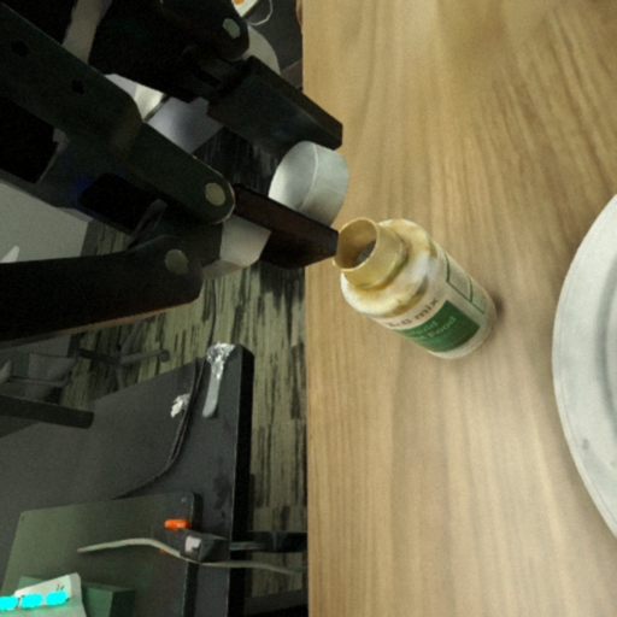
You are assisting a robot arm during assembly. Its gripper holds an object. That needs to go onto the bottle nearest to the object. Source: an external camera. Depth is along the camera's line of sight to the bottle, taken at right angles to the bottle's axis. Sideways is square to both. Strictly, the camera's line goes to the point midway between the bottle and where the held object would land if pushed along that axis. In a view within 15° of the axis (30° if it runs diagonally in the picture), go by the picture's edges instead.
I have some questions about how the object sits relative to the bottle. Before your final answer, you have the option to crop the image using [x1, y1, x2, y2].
[220, 90, 480, 350]
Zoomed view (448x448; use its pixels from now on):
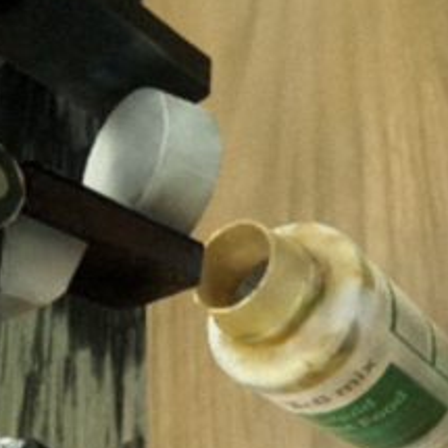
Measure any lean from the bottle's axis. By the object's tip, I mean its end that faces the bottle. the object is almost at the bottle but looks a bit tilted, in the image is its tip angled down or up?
its tip is angled up.
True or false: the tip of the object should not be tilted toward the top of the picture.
True
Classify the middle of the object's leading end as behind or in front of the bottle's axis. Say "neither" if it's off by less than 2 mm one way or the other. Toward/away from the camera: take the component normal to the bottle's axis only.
in front
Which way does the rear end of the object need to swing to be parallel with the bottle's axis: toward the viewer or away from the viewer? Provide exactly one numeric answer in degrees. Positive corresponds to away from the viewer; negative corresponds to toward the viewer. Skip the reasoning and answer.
-8
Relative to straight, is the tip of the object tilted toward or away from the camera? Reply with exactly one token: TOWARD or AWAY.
TOWARD
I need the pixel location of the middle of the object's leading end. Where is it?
(174, 184)
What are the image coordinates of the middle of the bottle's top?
(230, 265)
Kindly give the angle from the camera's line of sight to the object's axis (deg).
61 degrees
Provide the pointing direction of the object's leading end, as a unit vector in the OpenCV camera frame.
[0.82, 0.21, 0.53]
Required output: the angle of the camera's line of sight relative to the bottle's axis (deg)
46 degrees
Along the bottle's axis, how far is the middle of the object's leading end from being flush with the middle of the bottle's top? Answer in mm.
31.7 mm
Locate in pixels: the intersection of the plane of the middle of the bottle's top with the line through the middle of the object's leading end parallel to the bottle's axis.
(270, 261)
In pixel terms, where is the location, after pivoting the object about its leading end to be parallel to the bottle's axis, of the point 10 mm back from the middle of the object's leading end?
(136, 155)
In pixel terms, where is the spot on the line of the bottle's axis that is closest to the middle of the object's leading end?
(132, 193)
